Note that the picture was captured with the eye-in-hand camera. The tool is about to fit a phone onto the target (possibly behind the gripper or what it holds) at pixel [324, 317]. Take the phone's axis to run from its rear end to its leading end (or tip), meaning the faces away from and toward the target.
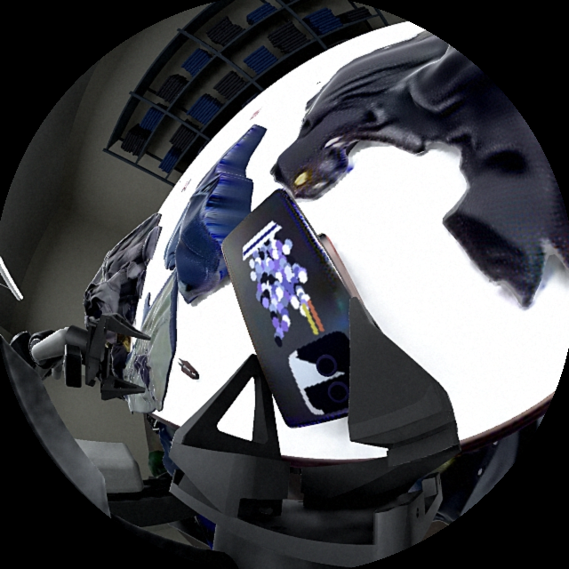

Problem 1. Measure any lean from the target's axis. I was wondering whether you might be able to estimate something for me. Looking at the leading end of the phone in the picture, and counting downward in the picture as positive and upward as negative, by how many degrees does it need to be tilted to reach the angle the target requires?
+7°

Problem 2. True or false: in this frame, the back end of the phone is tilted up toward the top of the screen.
False

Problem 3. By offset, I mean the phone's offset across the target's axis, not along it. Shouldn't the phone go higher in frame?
No

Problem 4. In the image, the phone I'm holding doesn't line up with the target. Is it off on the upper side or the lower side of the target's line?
upper

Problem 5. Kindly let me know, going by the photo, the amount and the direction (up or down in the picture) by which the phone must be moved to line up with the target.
Down, 3.2 mm

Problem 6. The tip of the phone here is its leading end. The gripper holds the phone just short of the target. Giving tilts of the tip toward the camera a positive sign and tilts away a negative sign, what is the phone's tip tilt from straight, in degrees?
-8°

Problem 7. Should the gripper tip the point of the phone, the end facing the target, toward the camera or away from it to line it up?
Toward the camera

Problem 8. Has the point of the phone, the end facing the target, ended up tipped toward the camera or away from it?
Away from it
